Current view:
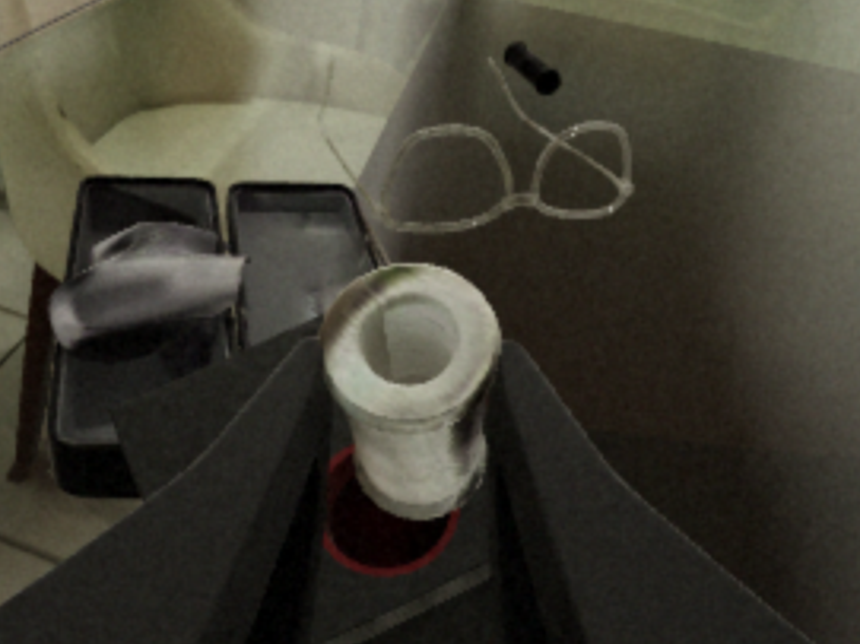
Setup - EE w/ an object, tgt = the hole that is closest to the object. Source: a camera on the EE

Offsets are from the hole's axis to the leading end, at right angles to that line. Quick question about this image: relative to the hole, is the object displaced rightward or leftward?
It's displaced rightward.
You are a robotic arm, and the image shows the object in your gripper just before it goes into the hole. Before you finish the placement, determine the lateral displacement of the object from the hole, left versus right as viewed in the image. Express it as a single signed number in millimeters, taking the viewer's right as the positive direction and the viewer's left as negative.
+8.8 mm
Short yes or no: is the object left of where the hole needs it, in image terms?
No
